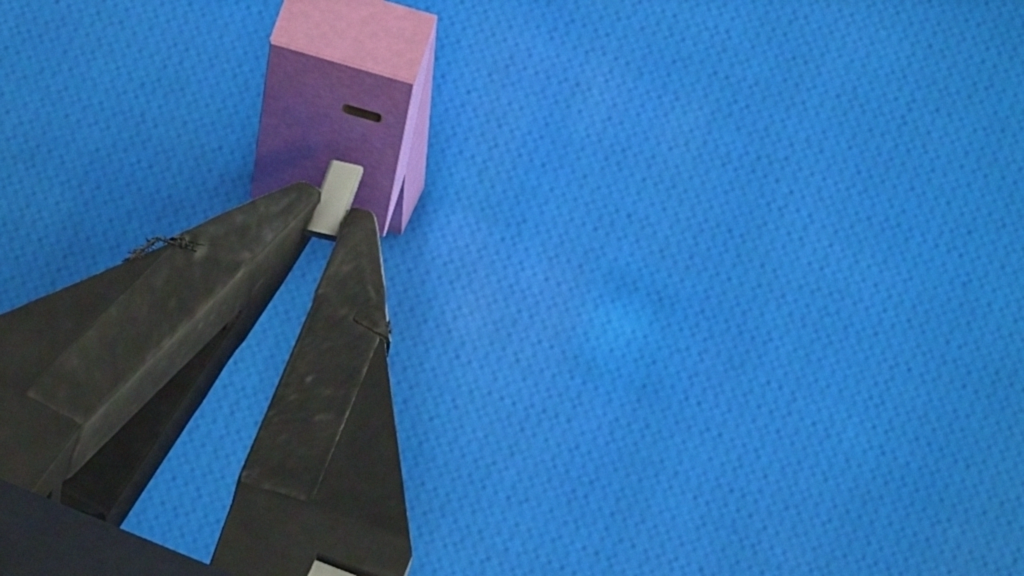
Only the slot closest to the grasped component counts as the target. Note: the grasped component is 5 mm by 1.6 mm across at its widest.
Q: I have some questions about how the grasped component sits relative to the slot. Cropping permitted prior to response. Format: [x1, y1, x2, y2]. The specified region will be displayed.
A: [260, 90, 440, 270]
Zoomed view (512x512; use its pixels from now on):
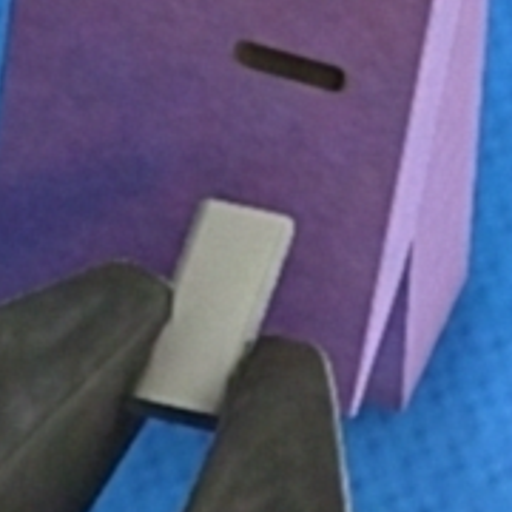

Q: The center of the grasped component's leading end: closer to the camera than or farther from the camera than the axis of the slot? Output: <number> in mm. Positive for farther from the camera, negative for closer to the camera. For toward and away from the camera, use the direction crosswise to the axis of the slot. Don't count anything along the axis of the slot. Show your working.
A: Leading end at [246, 217], slot at [291, 66]
Gap along the axis ≈ 7.7 mm
Pushed straight in, it lands at [286, 100]
Its miss has a component of 33.8 px farther from the camera
Scale that way ≈ 11.15 px/mm
Offset = 33.8 / 11.15 = 3.0 mm
Answer: 3.0

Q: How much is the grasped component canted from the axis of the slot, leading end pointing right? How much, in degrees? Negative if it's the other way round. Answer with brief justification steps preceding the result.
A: Leading end at [246, 217]
10 mm back along its center line: [191, 367]
If it were straight, that would be at [194, 370]
The difference has a component of 3.9 px left
At about 19.68 px/mm, that's 3.9 / 19.68 = 0.2 mm
Its back end leans asin(0.2 / 10) = 1° that way, so its leading end points right
Answer: 1

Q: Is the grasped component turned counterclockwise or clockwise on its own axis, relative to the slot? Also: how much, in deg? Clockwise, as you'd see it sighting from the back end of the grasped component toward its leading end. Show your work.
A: Across its leading end, its midline runs from [200, 206] to [293, 227]
Matched to the slot, that would run from [200, 203] to [293, 231]
So it's rolled about 7° counterclockwise
Answer: counterclockwise, 7°

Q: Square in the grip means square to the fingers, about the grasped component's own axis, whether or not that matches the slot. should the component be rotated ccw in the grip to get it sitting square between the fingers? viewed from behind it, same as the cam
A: no
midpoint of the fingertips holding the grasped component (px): [188, 385]
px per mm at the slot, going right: 19.4
